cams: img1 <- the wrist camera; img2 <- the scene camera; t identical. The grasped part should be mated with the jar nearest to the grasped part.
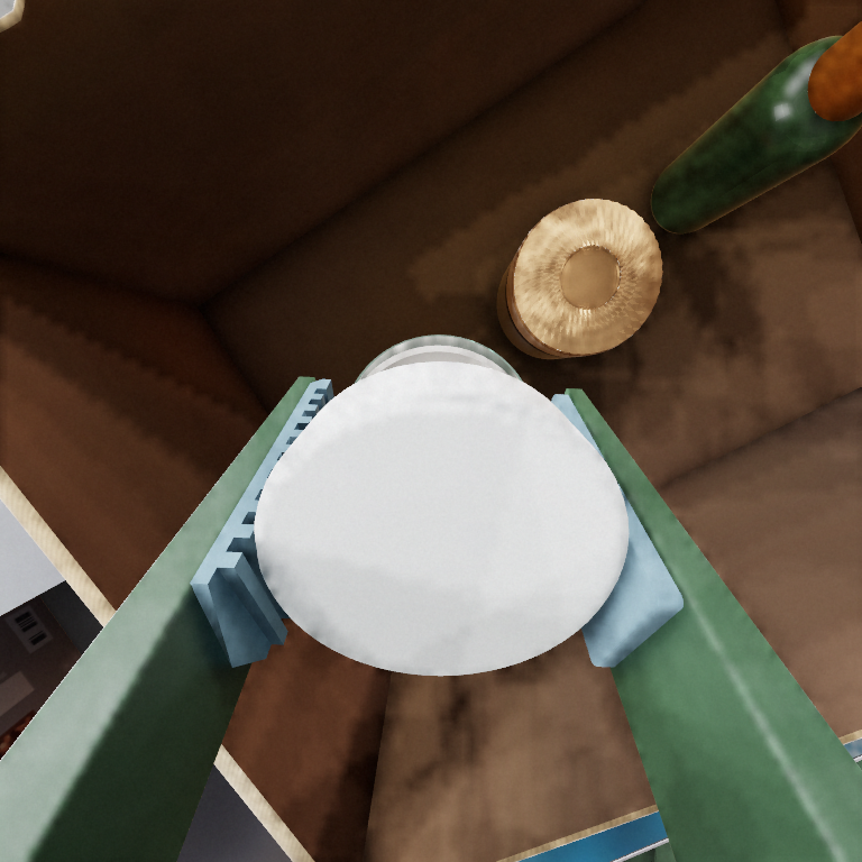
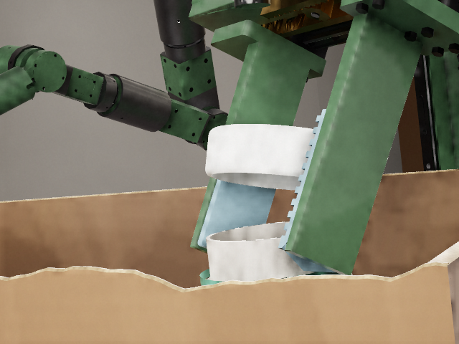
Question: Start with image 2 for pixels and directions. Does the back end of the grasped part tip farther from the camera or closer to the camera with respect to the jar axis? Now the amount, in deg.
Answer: Farther, 10 deg
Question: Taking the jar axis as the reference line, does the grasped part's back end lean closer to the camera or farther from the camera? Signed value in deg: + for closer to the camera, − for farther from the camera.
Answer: -10
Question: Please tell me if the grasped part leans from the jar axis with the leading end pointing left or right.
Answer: Left
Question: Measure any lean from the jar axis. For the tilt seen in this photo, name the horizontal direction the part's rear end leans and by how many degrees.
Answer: Right, 12°
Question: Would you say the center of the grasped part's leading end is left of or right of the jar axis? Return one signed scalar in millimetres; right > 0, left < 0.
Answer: 5
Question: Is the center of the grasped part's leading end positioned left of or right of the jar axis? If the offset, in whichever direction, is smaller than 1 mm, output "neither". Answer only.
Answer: Right
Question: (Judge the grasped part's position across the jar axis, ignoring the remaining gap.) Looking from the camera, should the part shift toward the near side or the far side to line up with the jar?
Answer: Near side
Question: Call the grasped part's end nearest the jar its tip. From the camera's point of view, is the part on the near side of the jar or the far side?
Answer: The far side.
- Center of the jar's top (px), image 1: (437, 445)
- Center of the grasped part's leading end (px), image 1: (438, 500)
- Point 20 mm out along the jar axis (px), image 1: (435, 472)
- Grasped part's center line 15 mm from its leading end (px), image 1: (440, 568)
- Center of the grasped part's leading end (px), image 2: (279, 182)
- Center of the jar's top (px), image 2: (270, 230)
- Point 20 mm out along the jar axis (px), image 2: (263, 170)
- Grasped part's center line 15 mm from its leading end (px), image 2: (283, 138)
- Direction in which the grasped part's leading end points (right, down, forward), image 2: [-0.10, 0.99, -0.11]
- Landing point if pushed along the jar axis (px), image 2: (285, 227)
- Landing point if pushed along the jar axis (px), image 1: (439, 474)
